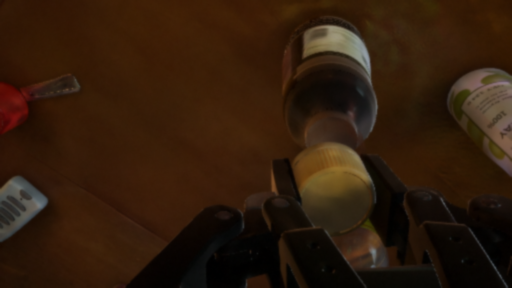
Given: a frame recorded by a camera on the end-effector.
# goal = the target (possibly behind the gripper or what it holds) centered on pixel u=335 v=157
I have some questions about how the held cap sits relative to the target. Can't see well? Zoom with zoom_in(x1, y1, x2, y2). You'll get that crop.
zoom_in(250, 80, 390, 220)
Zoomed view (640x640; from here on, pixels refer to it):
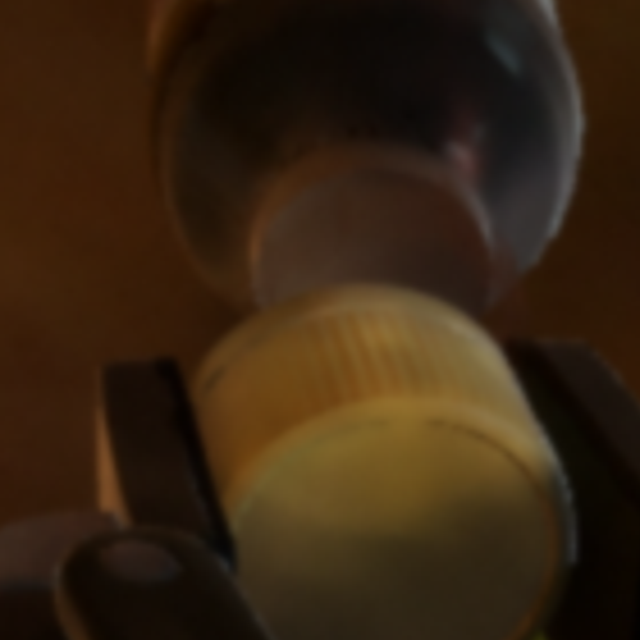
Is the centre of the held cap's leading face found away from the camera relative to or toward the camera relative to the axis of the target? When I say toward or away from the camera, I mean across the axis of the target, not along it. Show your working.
Leading end at (345, 446), target at (388, 355)
Gap along the axis ≈ 14.4 mm
Pushed straight on, it lands at (340, 372)
Its miss has a component of 12.9 px away from the camera
Scale that way ≈ 8.83 px/mm
Offset = 12.9 / 8.83 = 1.5 mm
Answer: Away
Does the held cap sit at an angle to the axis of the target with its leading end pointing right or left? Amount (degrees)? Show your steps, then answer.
Leading end at (345, 446)
20 mm back along its center line: (389, 569)
If it were straight, that would be at (352, 569)
The difference has a component of 36.8 px right
At about 12.24 px/mm, that's 36.8 / 12.24 = 3.0 mm
Its tail end leans asin(3.0 / 20) = 9° that way, so its leading end points left
Answer: Left, 9 degrees
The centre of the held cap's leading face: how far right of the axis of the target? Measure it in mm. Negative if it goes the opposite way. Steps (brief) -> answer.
Leading end at (345, 446), target at (388, 355)
Gap along the axis ≈ 14.4 mm
Pushed straight on, it lands at (340, 372)
Its miss has a component of 49.1 px left
Scale that way ≈ 10.19 px/mm
Offset = 49.1 / 10.19 = 4.8 mm
Answer: -4.8
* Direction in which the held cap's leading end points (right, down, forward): [-0.02, -0.44, 0.90]
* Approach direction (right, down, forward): [0.13, -0.44, 0.89]
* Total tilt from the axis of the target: 9 degrees
